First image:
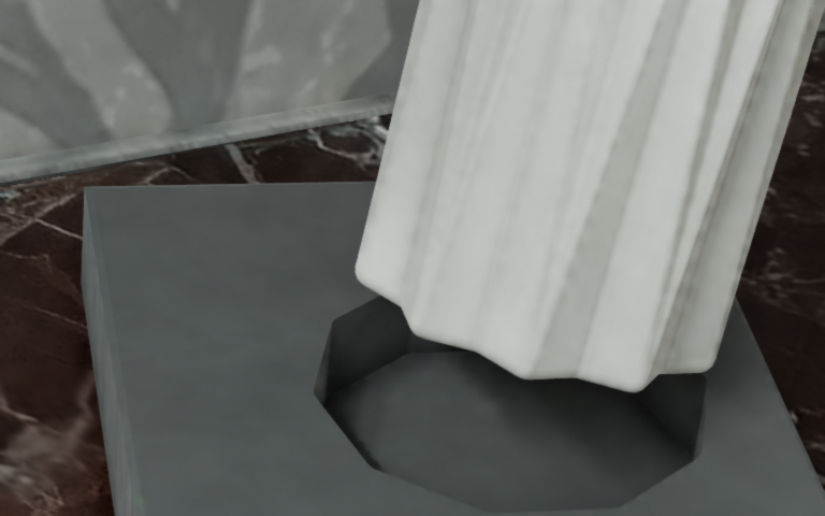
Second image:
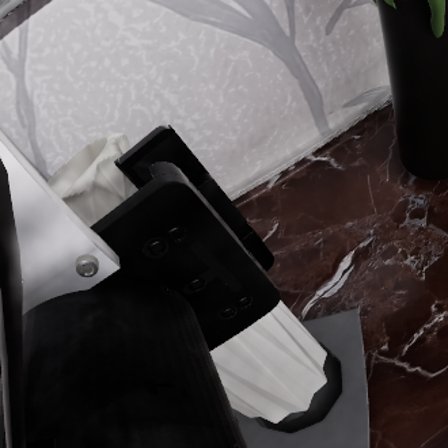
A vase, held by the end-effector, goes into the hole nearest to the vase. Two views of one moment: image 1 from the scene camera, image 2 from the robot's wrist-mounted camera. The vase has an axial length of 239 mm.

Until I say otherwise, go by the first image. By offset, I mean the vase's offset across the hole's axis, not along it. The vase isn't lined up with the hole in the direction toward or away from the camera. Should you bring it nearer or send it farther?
Nearer
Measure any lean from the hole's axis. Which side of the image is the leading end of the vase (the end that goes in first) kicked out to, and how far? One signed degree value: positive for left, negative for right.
6.7°
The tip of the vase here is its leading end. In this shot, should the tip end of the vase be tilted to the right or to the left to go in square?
It should be tilted to the right.
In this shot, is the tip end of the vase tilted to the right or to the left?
It's tilted to the left.
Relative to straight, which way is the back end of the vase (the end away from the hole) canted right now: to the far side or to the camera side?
Far side
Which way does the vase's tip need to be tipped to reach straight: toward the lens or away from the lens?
Away from the lens, by 12.1°.
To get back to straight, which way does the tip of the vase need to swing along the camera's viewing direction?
Away from the camera
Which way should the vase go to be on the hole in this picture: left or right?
left
